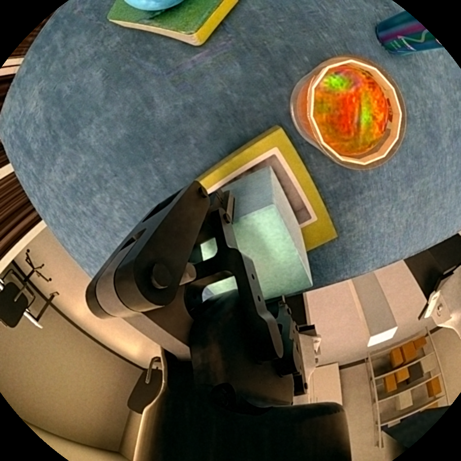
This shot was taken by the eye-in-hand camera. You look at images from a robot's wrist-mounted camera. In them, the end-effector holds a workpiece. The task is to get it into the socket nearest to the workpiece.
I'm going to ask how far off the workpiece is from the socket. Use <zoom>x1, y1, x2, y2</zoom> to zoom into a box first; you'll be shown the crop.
<zoom>150, 120, 340, 310</zoom>
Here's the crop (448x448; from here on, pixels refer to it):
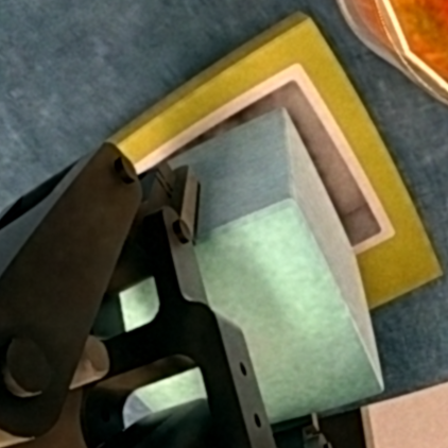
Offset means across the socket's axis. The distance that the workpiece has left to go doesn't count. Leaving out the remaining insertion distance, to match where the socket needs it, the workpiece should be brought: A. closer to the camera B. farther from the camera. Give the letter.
A
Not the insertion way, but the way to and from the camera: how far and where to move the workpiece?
6.5 mm closer to the camera
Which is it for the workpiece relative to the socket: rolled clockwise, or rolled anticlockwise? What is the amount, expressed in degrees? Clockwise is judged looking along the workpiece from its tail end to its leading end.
clockwise, 5 degrees
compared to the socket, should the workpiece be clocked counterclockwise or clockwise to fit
counterclockwise
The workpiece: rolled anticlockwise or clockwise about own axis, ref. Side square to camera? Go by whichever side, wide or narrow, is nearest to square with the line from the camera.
anticlockwise
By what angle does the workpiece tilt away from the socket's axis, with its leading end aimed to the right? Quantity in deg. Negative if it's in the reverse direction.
1
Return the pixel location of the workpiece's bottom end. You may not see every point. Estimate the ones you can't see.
(239, 221)
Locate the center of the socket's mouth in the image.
(260, 205)
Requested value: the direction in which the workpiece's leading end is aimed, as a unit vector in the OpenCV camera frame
[0.13, -0.58, 0.81]
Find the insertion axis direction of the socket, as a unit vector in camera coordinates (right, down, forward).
[0.12, -0.57, 0.81]
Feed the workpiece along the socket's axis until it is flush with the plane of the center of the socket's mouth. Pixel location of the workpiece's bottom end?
(239, 219)
